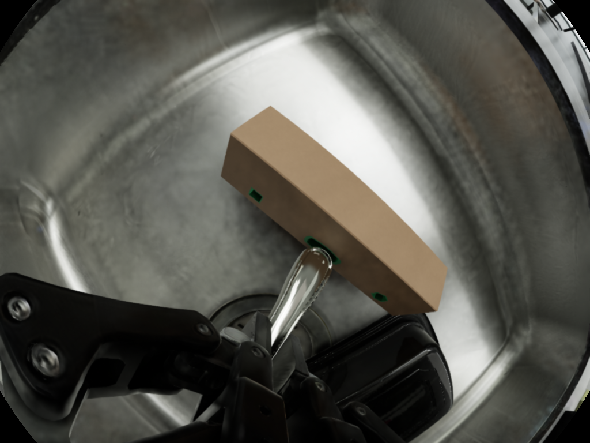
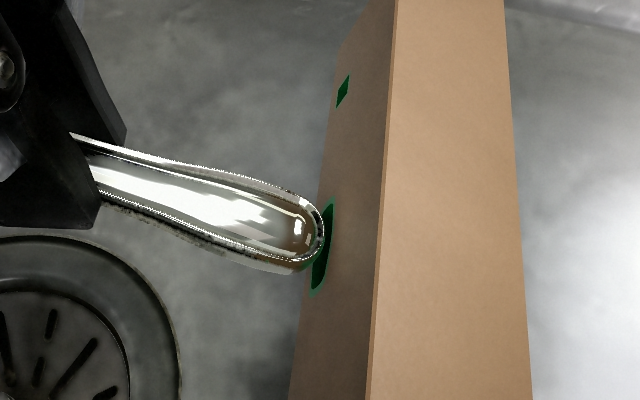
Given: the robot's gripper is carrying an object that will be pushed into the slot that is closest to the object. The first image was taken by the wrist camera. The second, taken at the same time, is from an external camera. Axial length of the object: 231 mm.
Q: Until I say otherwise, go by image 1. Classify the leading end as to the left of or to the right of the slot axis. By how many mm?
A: Right, 0.2 mm

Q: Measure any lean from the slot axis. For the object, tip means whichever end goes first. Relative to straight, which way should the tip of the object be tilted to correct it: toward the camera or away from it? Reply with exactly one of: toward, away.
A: toward

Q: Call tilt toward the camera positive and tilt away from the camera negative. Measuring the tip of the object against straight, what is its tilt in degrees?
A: -2°
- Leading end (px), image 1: x=322, y=251
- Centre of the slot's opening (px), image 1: x=322, y=250
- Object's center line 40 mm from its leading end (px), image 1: x=288, y=309
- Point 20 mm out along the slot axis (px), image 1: x=305, y=278
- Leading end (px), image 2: x=321, y=243
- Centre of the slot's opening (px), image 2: x=322, y=245
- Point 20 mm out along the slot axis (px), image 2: x=242, y=220
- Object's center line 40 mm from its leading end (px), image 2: x=155, y=189
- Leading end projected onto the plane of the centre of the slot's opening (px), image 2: x=323, y=244
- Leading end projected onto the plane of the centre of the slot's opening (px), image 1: x=323, y=250
